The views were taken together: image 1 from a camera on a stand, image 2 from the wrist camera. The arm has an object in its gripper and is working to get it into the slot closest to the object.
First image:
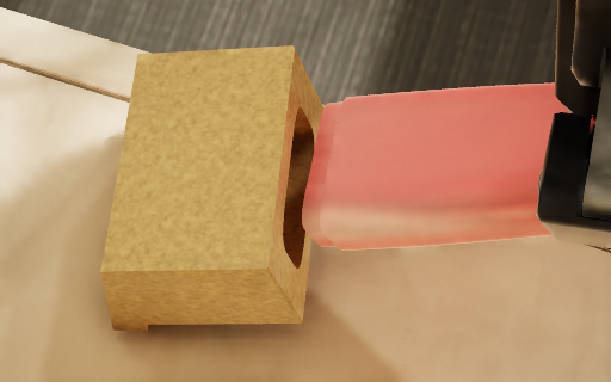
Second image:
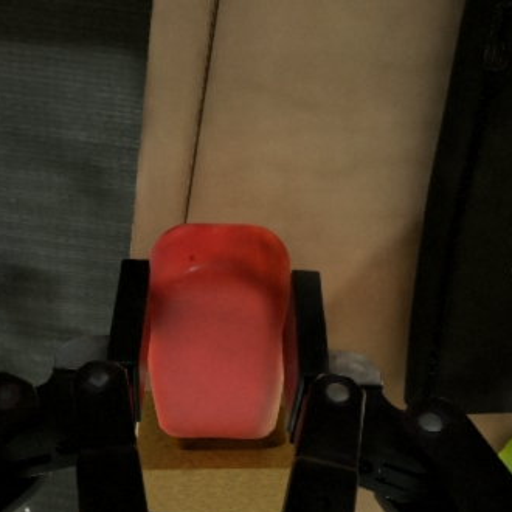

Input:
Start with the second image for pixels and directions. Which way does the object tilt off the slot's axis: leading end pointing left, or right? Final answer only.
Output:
left

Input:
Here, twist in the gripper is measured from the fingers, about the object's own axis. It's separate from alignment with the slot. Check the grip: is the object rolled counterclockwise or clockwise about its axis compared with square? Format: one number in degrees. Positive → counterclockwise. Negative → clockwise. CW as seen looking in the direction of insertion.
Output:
1

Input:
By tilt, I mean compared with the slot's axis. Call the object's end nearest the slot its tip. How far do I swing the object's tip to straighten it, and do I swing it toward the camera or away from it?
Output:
13°, toward the camera

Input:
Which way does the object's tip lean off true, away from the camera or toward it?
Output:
Away
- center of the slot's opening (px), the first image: (299, 187)
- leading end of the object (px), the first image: (325, 174)
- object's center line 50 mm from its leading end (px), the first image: (484, 163)
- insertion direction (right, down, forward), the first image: [-0.96, 0.03, 0.27]
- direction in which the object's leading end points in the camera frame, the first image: [-0.88, 0.06, 0.48]
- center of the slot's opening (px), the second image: (228, 425)
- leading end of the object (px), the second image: (217, 416)
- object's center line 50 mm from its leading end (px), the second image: (217, 362)
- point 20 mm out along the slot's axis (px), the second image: (225, 397)
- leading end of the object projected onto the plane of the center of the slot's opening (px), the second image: (218, 426)
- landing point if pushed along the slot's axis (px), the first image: (300, 175)

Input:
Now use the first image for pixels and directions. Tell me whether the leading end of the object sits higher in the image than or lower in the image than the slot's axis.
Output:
higher

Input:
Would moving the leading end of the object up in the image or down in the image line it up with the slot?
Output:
down
